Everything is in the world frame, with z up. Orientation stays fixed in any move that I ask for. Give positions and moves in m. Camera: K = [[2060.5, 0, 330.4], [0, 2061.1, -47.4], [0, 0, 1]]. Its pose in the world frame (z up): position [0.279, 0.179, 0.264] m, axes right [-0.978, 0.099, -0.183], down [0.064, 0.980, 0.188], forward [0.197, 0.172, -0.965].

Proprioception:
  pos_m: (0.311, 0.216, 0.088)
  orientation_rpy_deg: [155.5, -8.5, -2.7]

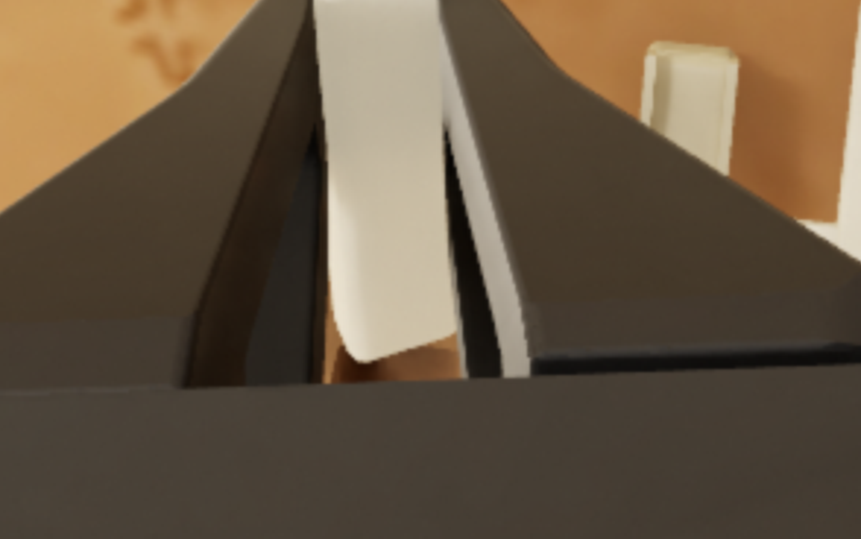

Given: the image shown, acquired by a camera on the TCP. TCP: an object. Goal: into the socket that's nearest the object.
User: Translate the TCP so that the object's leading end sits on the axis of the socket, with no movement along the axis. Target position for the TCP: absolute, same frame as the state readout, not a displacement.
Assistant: (0.312, 0.214, 0.085)

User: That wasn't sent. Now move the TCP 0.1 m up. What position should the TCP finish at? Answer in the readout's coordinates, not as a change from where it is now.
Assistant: (0.311, 0.216, 0.188)

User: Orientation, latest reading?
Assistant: [155.5, -8.5, -2.7]
